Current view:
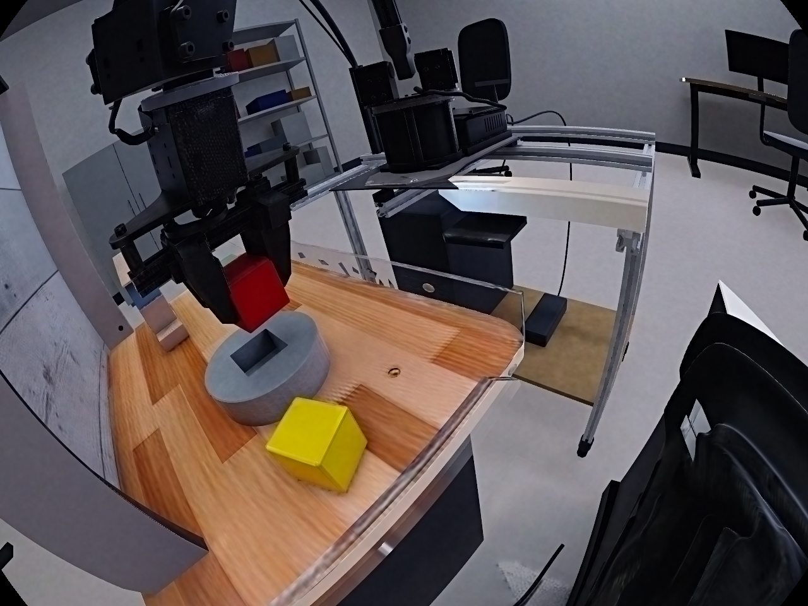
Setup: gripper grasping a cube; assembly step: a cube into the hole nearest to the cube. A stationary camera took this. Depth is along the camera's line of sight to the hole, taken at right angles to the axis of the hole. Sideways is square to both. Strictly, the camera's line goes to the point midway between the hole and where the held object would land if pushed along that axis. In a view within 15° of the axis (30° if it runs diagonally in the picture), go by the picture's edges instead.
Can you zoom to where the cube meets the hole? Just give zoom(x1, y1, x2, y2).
zoom(210, 270, 400, 460)
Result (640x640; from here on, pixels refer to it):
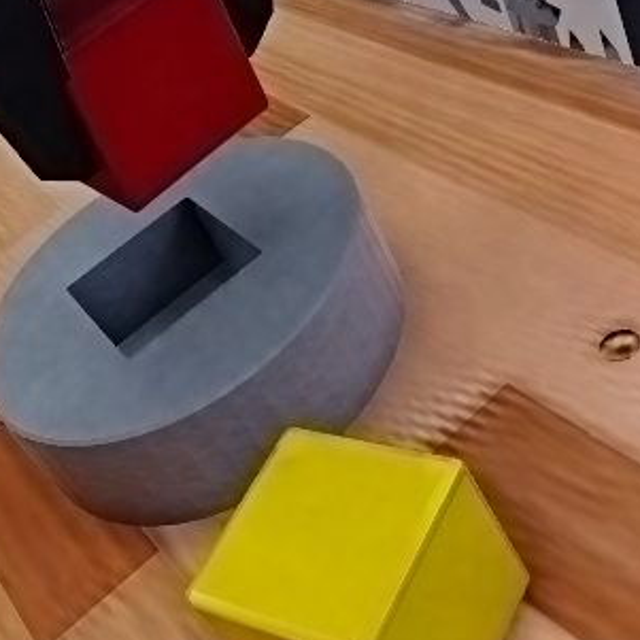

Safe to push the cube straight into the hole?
No. Turn the cube 6 degrees clockwise, as seen from its upper end. Shift the cube 12 mm to the left and 11 mm away from the viewer. Then push it straight in.

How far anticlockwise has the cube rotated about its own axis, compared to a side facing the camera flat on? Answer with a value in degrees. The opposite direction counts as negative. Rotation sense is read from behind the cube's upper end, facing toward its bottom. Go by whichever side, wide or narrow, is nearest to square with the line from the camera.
18

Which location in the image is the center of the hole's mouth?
(158, 271)

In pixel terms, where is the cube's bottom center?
(163, 142)

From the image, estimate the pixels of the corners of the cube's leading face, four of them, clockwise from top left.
(62, 173), (183, 79), (274, 108), (139, 217)

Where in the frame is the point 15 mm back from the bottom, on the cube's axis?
(122, 66)

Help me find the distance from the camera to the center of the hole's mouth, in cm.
21.1 cm

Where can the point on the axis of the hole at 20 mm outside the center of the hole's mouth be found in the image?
(106, 187)

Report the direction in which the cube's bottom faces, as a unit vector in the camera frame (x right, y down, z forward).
[0.23, 0.80, 0.55]

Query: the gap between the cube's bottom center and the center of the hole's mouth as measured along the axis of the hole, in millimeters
27

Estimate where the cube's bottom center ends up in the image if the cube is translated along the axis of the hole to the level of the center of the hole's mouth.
(232, 263)
